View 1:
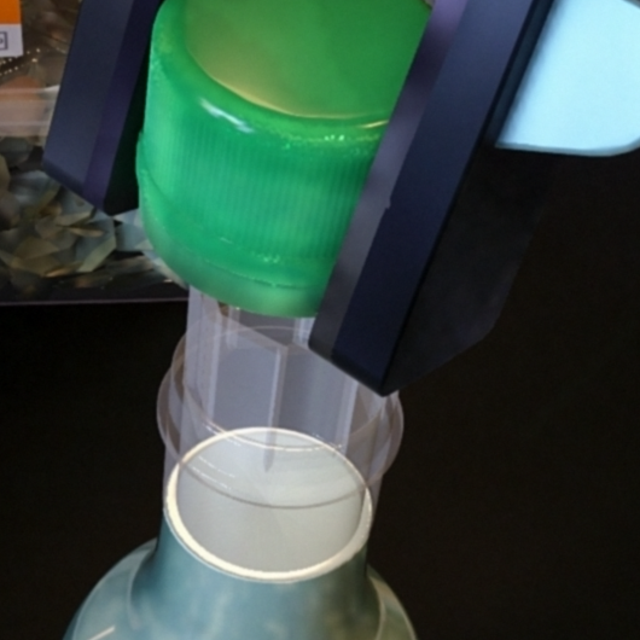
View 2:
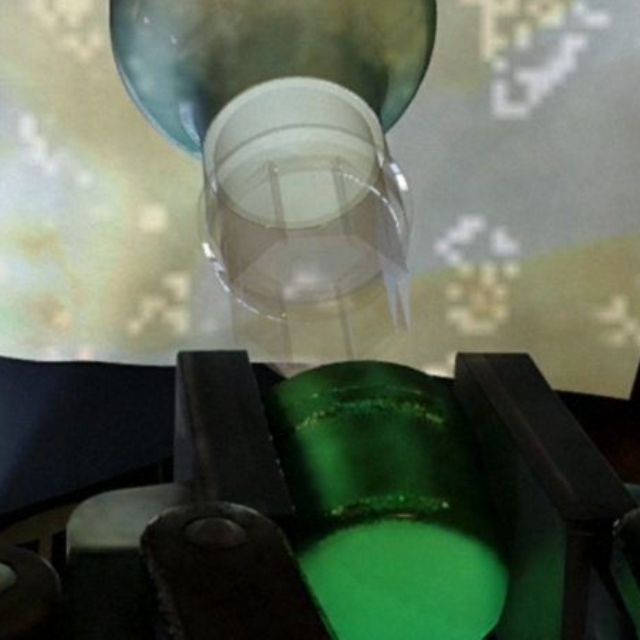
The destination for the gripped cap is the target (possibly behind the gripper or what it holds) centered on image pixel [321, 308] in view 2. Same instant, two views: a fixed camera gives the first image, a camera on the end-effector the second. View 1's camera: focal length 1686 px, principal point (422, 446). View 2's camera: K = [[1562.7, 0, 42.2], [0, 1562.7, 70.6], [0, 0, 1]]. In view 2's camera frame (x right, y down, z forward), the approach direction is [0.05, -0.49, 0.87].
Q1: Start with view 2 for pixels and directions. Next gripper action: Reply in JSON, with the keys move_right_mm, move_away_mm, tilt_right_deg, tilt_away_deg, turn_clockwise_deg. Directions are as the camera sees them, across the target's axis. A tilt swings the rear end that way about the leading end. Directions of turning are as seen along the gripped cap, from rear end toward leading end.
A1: {"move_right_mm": -0.5, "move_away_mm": -7.6, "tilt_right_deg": -3, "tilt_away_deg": -4, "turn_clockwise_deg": 0}
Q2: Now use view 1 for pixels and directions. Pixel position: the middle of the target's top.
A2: (300, 284)
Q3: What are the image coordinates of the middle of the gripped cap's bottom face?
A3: (283, 215)
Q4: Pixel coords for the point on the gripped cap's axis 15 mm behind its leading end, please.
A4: (304, 80)
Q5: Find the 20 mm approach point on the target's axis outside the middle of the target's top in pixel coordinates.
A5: (322, 112)
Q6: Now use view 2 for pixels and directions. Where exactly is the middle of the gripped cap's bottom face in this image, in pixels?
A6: (349, 446)
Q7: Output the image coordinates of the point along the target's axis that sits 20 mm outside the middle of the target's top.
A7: (341, 434)
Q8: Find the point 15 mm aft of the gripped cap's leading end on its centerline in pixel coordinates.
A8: (377, 561)
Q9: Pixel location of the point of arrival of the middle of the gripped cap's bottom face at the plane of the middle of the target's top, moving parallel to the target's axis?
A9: (334, 361)
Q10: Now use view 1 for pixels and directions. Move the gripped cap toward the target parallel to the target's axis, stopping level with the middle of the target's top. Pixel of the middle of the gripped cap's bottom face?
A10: (270, 331)
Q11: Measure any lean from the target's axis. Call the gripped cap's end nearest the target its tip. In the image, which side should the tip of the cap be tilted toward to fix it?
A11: Right
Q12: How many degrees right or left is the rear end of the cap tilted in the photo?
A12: 2° right.
